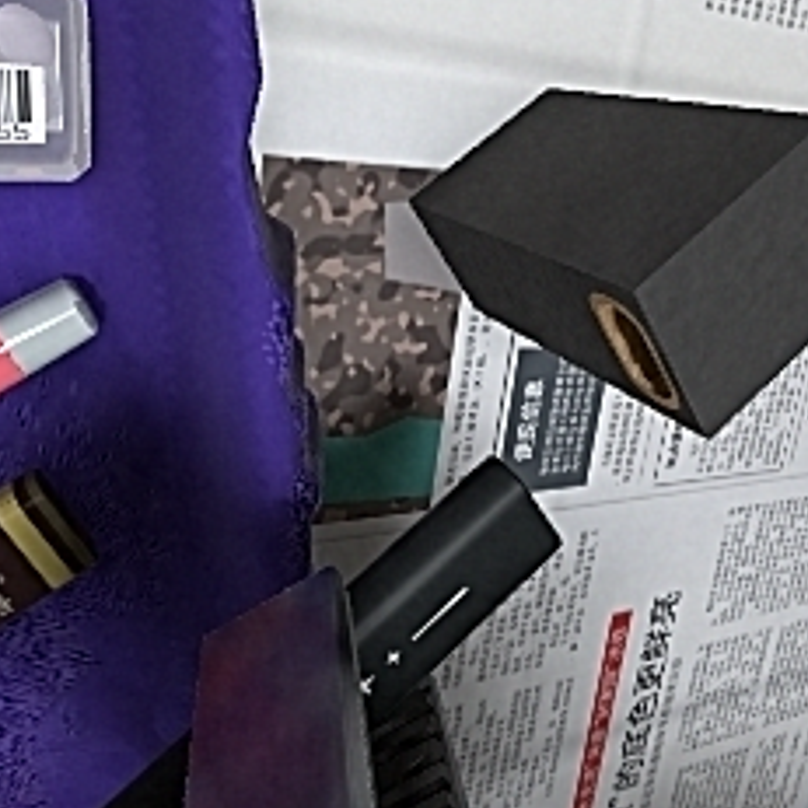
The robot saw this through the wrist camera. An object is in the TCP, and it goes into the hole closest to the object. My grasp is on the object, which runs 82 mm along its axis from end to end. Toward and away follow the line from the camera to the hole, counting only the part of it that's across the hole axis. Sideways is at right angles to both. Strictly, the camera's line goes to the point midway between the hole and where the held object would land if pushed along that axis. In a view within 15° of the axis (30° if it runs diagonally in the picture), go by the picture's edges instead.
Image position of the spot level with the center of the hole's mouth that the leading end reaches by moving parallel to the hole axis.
(655,380)
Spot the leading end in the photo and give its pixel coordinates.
(527,499)
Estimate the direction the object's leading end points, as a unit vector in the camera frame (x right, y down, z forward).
[0.75, -0.62, 0.20]
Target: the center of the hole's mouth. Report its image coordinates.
(634,352)
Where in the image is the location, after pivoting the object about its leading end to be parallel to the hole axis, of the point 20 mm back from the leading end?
(436,583)
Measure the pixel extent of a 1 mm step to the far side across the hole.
2.0
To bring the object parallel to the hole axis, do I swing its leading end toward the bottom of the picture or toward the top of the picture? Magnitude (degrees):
0°
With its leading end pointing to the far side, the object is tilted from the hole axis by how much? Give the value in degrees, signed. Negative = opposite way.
0
